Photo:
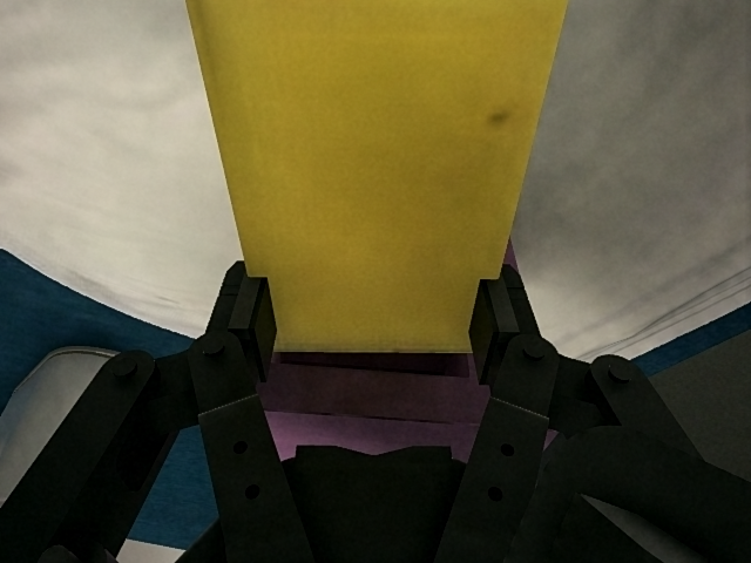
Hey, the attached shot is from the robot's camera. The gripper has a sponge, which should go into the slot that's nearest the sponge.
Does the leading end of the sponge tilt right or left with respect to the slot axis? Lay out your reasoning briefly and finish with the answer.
Leading end at [372, 326]
50 mm back along its center line: [374, 201]
If it were straight, that would be at [390, 210]
The difference has a component of 17.1 px left
At about 3.73 px/mm, that's 17.1 / 3.73 = 4.6 mm
Its rear end leans asin(4.6 / 50) = 5° that way, so its leading end points right
So: Right

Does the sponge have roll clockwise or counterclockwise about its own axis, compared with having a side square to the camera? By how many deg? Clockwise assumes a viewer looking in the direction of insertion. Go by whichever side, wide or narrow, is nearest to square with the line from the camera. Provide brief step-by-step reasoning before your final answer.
Across its leading end, its midline runs from [269, 325] to [475, 326]
Square to the camera, that would run from [270, 325] to [475, 327]
So it's rolled about 0°
So: 0 deg

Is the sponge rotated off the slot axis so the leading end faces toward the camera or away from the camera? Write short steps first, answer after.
Leading end at [372, 326]
50 mm back along its center line: [374, 201]
If it were straight, that would be at [390, 210]
The difference has a component of 7.0 px away from the camera
At about 2.29 px/mm, that's 7.0 / 2.29 = 3.1 mm
Its rear end leans asin(3.1 / 50) = 4° that way, so its leading end points toward the camera
So: Toward

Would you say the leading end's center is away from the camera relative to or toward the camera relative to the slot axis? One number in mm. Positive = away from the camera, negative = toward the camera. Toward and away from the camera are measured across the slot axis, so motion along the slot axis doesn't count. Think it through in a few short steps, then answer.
Leading end at [372, 326], slot at [369, 340]
Gap along the axis ≈ 13.4 mm
Pushed straight in, it lands at [369, 349]
Its miss has a component of 8.7 px toward the camera
Scale that way ≈ 2.24 px/mm
Offset = 8.7 / 2.24 = 3.9 mm
So: -3.9

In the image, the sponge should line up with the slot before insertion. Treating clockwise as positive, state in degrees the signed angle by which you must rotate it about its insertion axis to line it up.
+2°

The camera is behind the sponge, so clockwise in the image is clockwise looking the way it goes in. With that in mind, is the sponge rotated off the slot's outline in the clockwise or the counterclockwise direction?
It's rotated off in the counterclockwise direction.
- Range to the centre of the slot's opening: 17.7 cm
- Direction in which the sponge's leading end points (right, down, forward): [-0.01, 0.74, 0.68]
